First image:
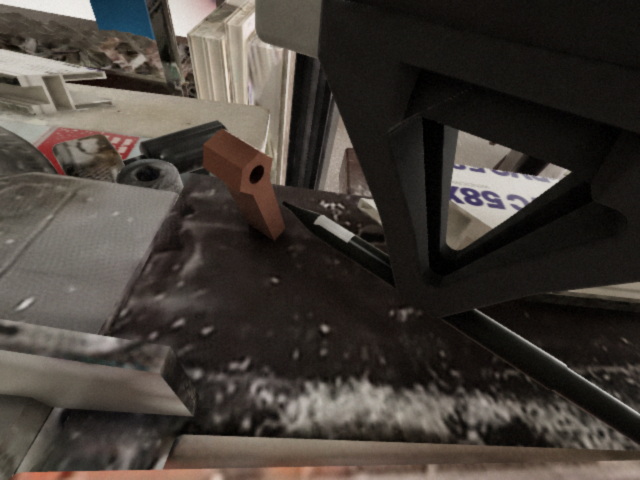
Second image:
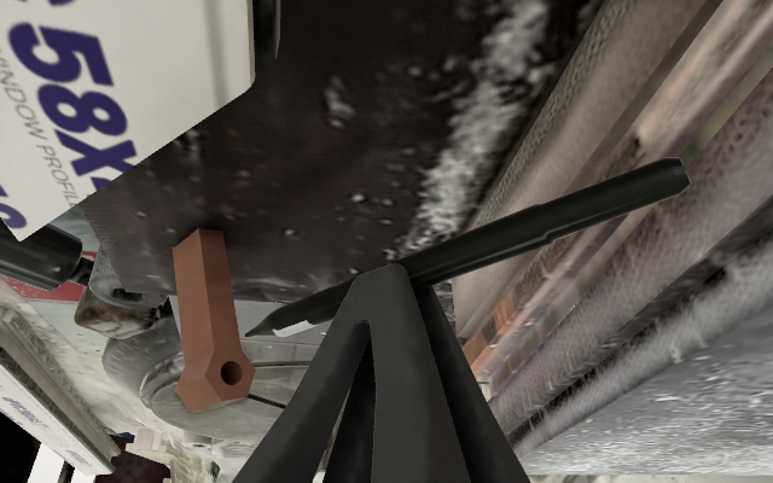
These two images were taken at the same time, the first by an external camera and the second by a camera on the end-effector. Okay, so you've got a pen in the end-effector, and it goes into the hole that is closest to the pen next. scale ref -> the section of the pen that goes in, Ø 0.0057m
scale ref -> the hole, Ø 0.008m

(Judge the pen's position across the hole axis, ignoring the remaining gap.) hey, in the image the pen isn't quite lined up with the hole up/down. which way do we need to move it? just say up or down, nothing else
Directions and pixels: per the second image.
down

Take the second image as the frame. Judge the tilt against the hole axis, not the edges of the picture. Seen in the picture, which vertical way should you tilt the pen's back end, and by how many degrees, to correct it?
Up, 4.0°

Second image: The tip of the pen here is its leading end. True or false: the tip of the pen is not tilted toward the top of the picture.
False

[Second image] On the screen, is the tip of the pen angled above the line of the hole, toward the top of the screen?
Yes

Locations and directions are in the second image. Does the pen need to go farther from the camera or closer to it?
Closer to the camera, by 3 mm.

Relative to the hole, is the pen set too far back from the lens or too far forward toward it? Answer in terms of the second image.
Too far back from the lens, 3 mm.

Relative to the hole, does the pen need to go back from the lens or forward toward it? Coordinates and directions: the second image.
Forward toward the lens, 3 mm.
